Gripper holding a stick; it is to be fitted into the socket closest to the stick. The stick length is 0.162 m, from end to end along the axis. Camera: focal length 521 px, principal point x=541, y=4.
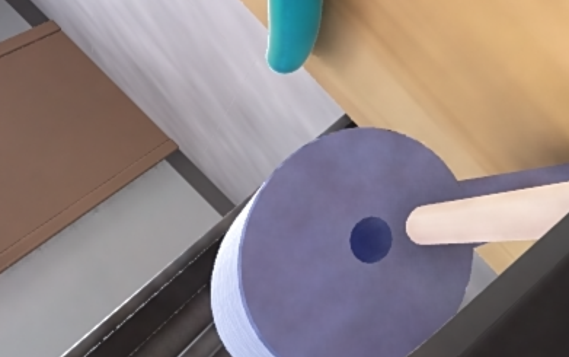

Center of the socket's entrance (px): x=371, y=239
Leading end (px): x=416, y=225
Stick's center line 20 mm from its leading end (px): x=461, y=220
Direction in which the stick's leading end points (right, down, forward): [-0.60, 0.36, 0.71]
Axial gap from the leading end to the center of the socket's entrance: 9.8 mm
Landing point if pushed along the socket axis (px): x=399, y=234

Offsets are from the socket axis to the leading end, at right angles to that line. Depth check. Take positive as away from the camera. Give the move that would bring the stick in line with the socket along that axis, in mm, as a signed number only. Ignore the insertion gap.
-6.3

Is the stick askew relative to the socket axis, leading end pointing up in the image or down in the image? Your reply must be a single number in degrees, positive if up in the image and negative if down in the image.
9

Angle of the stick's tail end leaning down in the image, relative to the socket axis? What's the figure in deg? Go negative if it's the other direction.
9

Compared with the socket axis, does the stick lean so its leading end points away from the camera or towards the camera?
Away
